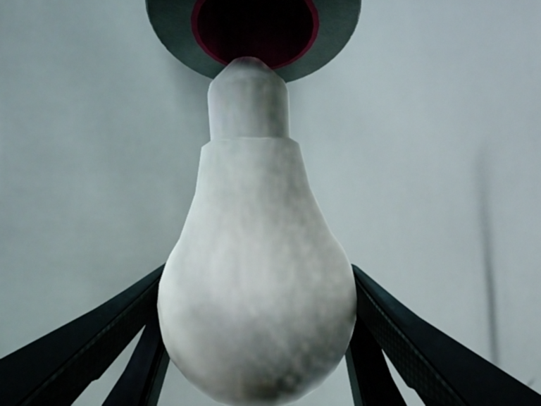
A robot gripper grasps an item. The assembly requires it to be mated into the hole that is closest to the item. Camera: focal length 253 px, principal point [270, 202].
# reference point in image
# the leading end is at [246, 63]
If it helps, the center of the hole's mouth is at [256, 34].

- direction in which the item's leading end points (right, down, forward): [-0.05, -0.99, -0.12]
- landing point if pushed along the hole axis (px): [246, 38]
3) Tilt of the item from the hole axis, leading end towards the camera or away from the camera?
towards
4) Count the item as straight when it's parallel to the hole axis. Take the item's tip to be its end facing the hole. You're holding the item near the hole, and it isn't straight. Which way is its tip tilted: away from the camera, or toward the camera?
toward
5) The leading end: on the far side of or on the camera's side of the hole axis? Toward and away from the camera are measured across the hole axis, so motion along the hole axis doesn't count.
far side
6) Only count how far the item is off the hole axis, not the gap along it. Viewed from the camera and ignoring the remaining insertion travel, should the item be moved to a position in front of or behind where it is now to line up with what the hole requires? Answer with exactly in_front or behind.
in_front
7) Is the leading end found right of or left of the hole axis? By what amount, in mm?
left, 3.1 mm
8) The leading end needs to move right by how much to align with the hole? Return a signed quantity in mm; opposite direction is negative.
+3.1
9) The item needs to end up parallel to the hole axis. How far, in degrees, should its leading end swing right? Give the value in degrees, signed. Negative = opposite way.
+1
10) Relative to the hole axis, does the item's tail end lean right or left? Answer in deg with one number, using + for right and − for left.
+1
